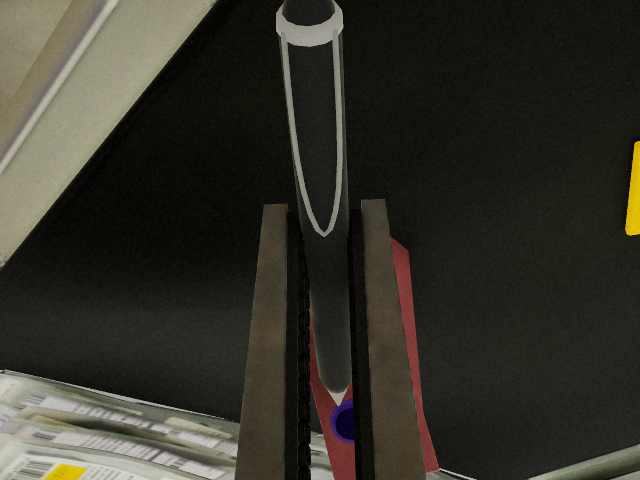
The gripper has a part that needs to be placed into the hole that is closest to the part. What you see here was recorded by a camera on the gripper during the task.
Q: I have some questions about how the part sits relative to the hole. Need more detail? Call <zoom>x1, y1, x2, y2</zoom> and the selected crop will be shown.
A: <zoom>250, 340, 390, 480</zoom>
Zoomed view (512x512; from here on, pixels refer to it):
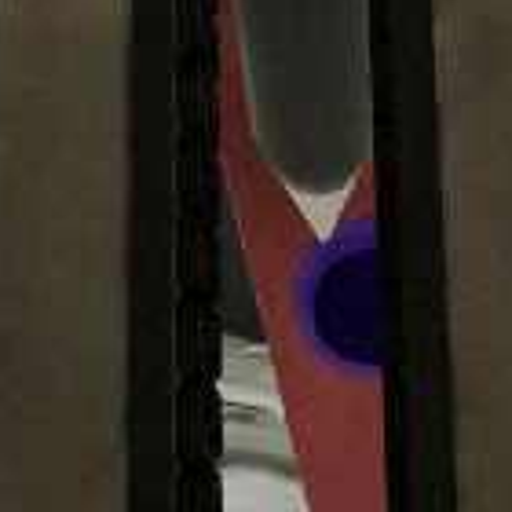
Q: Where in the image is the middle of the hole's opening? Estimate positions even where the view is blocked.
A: (371, 297)
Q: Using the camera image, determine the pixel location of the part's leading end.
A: (324, 236)
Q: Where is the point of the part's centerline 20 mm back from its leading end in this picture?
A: (315, 118)
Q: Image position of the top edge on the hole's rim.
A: (370, 229)
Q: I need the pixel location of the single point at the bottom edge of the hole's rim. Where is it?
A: (371, 365)
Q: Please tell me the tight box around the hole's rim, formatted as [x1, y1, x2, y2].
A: [306, 230, 435, 365]
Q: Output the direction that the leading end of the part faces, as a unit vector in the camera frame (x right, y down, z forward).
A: [0.05, 0.60, 0.80]
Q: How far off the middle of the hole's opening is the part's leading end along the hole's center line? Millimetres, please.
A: Can't tell exactly from nearly end-on: probably 0 to 22 mm. A side view would settle it.
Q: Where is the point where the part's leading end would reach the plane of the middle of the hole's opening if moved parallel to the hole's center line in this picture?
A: (326, 243)
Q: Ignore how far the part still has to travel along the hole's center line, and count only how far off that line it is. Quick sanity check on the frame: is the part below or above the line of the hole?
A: Above
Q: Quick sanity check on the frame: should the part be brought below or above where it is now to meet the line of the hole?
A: Below
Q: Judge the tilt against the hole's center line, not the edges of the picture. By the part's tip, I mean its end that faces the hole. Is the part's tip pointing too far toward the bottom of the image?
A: Yes
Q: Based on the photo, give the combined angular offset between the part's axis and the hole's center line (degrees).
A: 20°
